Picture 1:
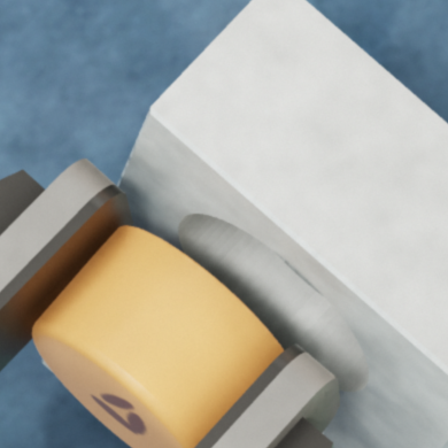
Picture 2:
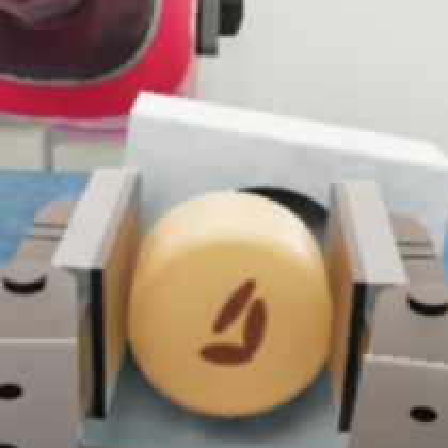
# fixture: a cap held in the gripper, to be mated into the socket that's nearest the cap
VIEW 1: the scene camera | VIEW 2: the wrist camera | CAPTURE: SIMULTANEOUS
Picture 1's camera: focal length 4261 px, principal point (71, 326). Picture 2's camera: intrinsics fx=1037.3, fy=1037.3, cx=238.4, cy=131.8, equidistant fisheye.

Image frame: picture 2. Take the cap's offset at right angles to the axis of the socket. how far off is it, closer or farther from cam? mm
closer, 2 mm

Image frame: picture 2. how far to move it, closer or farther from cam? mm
farther, 2 mm

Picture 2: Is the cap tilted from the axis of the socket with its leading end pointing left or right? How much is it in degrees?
1° right

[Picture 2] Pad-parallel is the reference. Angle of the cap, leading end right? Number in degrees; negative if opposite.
-3
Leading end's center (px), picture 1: (207, 306)
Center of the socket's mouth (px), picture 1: (272, 303)
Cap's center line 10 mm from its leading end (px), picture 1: (156, 363)
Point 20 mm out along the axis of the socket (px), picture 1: (171, 413)
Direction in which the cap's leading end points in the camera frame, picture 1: [0.65, -0.73, 0.20]
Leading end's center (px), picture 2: (229, 281)
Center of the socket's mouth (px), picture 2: (262, 280)
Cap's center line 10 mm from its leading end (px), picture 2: (230, 307)
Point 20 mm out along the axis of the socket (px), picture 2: (269, 322)
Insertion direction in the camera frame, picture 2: [-0.02, -0.17, 0.99]
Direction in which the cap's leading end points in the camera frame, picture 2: [-0.02, -0.26, 0.97]
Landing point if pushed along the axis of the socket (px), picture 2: (228, 269)
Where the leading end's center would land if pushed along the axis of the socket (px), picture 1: (239, 271)

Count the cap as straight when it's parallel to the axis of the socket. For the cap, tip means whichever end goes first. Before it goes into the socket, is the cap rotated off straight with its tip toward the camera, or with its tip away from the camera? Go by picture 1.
It's rotated with its tip toward the camera.

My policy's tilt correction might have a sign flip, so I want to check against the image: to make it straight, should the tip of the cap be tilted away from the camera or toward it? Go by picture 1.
The tip should be tilted away from the camera.
